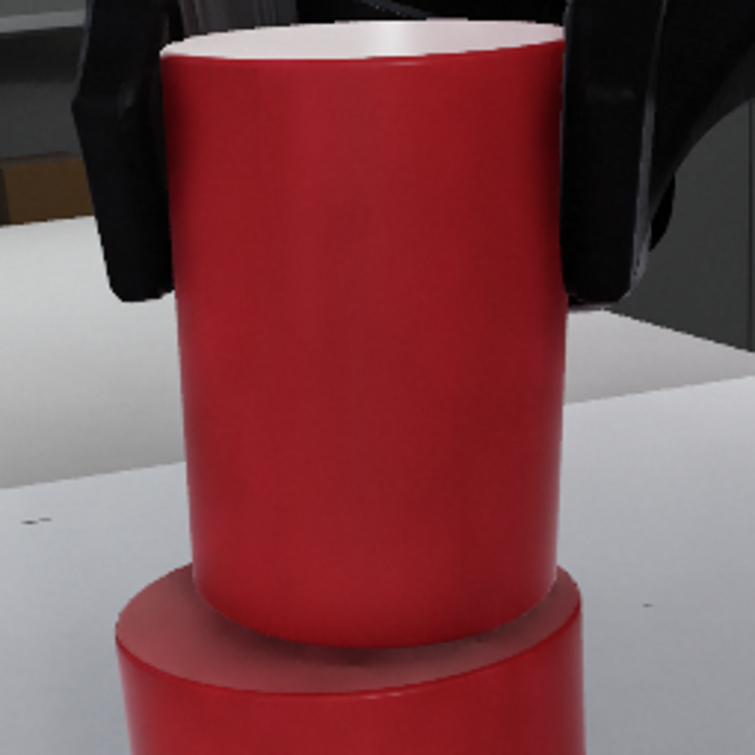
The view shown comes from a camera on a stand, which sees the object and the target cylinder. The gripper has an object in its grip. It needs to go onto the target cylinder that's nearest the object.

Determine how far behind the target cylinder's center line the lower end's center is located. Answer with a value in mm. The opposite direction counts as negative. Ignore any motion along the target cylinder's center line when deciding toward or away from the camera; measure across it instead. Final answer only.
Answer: 1.2
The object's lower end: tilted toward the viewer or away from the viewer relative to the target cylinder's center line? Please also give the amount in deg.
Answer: away, 5 deg
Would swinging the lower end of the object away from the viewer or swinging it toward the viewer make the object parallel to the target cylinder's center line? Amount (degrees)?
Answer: toward, 5 deg
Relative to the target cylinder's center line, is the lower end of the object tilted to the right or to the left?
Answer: left
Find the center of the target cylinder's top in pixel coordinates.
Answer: (344, 599)
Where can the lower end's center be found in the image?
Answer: (372, 568)
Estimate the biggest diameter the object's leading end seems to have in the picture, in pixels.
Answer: 363 px
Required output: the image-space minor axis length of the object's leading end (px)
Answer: 150 px
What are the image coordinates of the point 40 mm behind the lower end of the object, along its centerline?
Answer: (368, 147)
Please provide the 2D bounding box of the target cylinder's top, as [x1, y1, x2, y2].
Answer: [116, 527, 582, 696]
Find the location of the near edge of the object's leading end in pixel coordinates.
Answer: (380, 651)
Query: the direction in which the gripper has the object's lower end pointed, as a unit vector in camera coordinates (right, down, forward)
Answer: [0.04, 0.92, 0.40]
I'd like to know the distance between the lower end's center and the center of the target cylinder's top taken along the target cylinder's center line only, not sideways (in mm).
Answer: 2.5 mm
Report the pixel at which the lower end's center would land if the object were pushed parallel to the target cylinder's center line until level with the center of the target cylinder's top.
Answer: (374, 593)
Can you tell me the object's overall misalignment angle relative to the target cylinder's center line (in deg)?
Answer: 6 deg
